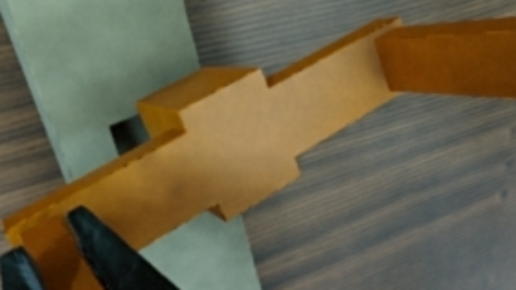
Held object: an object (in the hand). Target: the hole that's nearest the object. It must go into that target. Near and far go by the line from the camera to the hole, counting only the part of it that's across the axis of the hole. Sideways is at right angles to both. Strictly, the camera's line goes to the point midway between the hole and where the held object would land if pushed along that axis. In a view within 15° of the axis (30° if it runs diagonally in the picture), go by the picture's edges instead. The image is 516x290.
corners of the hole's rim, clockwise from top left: (108, 125), (187, 96), (214, 190), (141, 222)
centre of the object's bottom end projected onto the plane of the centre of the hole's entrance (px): (187, 129)
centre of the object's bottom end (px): (190, 130)
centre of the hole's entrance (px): (164, 159)
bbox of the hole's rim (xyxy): [108, 96, 214, 222]
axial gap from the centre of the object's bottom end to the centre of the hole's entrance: 2 mm
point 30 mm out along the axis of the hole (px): (208, 191)
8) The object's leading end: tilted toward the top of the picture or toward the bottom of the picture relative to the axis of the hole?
down
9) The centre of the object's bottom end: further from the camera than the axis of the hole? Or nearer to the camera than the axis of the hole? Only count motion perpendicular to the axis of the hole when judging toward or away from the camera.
further
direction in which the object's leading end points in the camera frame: [-0.40, -0.13, 0.91]
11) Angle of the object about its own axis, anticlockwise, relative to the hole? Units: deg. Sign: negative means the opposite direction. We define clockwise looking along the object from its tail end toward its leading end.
6
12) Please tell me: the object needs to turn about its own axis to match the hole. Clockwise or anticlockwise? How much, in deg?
6° clockwise
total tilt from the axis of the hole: 5°
